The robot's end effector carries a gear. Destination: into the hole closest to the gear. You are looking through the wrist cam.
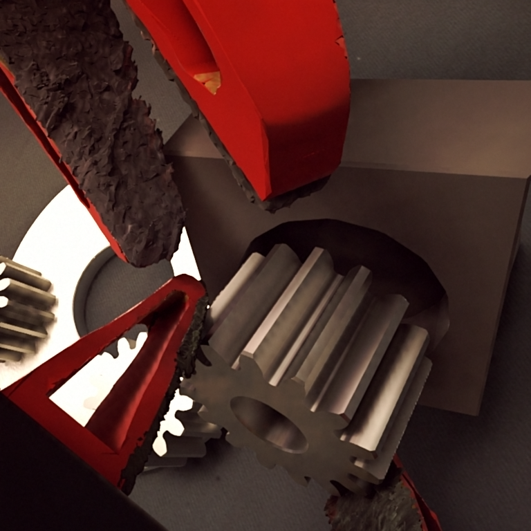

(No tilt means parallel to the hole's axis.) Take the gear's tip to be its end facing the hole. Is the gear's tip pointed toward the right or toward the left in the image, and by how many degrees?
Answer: Toward the right, 10°
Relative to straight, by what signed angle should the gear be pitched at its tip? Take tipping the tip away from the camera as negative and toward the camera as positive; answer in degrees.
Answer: -5°
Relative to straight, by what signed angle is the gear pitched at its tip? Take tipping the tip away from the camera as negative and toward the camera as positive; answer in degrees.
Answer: +5°
